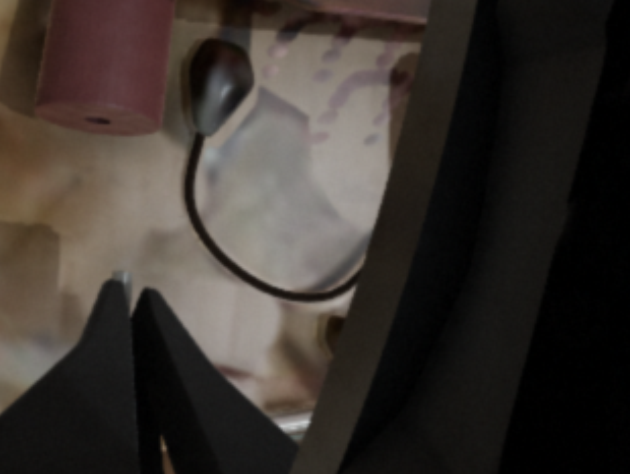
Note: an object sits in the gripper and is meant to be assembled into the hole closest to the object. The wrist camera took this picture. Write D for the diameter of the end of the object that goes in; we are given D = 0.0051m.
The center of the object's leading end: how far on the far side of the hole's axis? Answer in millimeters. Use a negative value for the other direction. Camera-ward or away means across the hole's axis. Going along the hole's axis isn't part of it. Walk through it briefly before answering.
Leading end at [122, 271], hole at [97, 120]
Gap along the axis ≈ 31.9 mm
Pushed straight in, it lands at [141, 117]
Its miss has a component of 8.5 px nearer to the camera
Scale that way ≈ 1.09 px/mm
Offset = 8.5 / 1.09 = 7.8 mm
Answer: -7.8
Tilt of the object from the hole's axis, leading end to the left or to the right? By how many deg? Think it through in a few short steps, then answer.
Leading end at [122, 271]
10 mm back along its center line: [118, 321]
If it were straight, that would be at [116, 321]
The difference has a component of 1.7 px to the right
At about 5.09 px/mm, that's 1.7 / 5.09 = 0.3 mm
Its back end leans asin(0.3 / 10) = 2° that way, so its leading end points to the left
Answer: Left, 2 degrees
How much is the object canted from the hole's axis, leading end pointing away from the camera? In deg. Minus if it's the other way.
-3
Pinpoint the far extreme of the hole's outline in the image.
[97, 123]
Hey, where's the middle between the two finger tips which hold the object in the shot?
[123, 307]
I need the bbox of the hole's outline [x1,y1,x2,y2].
[83, 117, 110, 124]
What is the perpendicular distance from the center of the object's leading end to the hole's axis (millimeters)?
12.1 mm
